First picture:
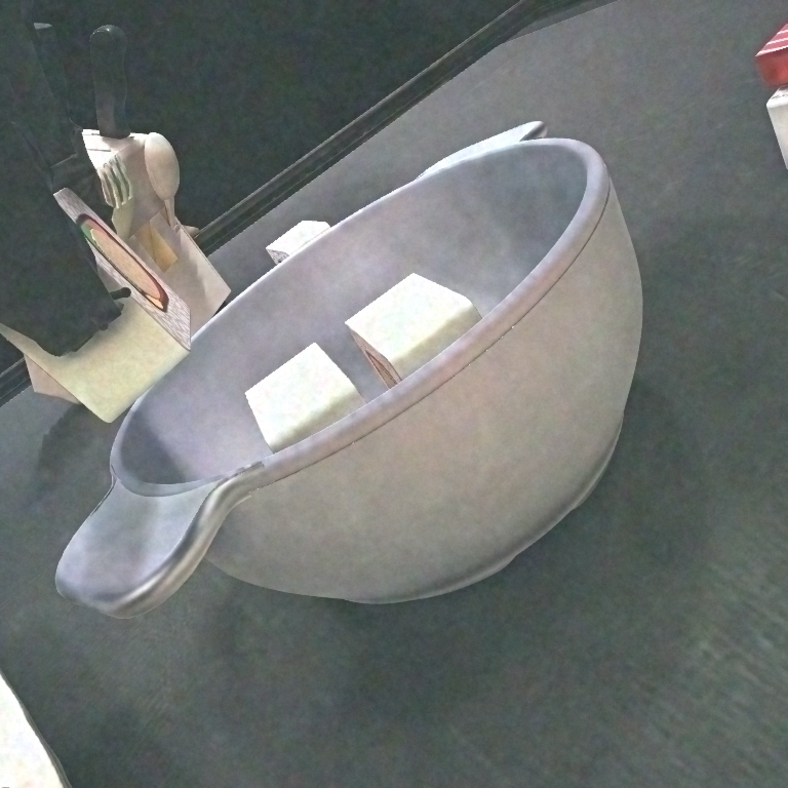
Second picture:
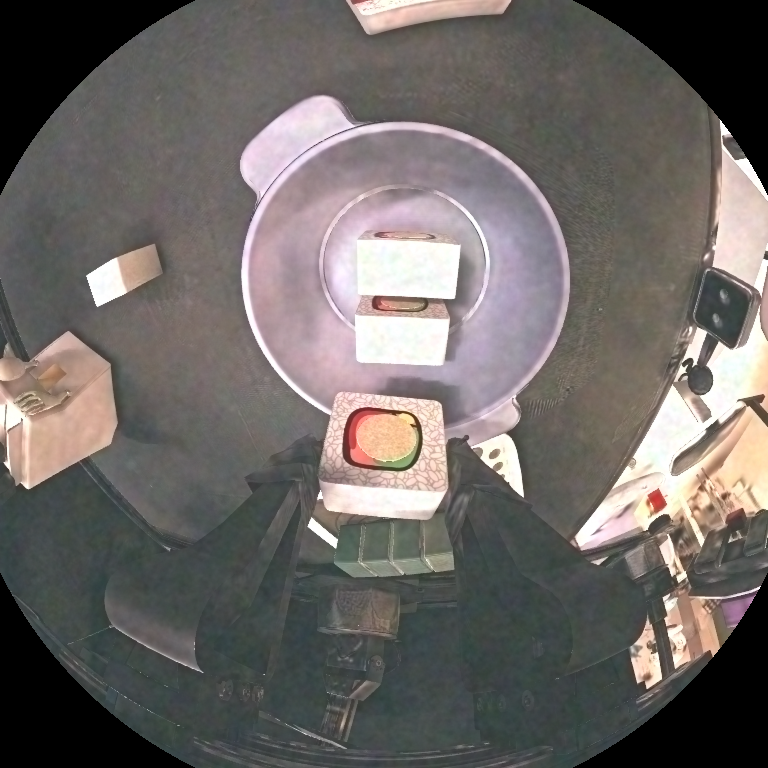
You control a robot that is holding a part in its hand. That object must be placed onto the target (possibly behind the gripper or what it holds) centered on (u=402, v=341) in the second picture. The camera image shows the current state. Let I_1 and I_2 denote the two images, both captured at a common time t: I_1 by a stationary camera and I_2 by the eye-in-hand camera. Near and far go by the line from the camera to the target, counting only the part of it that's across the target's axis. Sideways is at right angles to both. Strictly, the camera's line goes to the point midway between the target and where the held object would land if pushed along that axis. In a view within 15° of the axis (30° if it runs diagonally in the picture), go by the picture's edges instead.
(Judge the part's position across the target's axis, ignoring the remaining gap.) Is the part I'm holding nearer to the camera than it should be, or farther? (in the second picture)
It's farther than it should be.
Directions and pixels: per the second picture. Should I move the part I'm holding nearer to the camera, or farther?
I should move it nearer.
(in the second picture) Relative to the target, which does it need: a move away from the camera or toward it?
toward
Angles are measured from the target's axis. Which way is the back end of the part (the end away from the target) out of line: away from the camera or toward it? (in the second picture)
Away from the camera
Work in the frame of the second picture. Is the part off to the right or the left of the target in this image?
The left
